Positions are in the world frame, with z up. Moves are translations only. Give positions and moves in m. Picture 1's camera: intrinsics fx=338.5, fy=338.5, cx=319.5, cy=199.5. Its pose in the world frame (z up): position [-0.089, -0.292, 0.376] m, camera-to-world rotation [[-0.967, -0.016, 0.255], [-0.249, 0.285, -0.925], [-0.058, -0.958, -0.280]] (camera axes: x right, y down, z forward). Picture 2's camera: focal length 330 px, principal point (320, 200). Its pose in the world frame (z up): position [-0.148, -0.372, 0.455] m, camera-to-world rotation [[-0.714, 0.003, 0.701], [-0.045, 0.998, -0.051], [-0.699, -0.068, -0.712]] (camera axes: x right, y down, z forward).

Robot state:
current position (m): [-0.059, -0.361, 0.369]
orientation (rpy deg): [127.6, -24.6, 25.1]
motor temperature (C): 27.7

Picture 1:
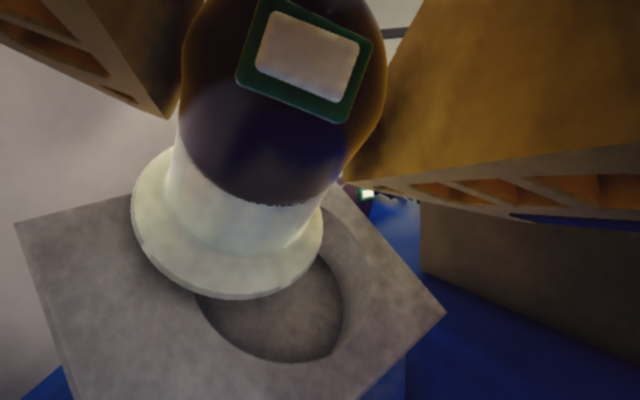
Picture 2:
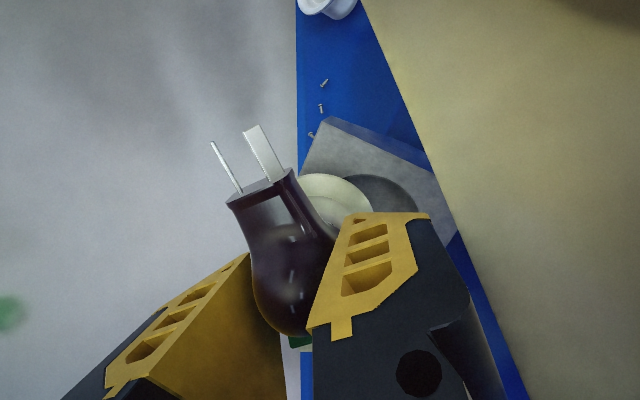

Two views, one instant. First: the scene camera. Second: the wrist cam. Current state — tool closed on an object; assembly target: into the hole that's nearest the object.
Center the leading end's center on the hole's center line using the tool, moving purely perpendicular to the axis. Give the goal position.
[-0.075, -0.359, 0.358]

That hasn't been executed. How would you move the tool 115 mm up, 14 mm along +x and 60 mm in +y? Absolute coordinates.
[-0.045, -0.301, 0.484]
